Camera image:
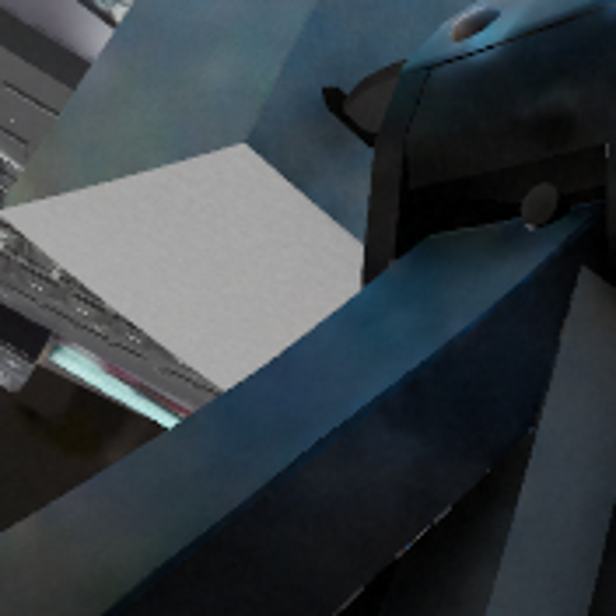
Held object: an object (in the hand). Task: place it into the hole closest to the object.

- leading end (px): (357, 115)
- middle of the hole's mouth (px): (354, 118)
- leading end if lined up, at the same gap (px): (366, 114)
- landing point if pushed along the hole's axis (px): (345, 119)

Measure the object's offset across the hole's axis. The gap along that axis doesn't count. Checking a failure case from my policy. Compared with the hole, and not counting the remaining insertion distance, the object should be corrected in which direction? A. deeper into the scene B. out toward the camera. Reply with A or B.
A
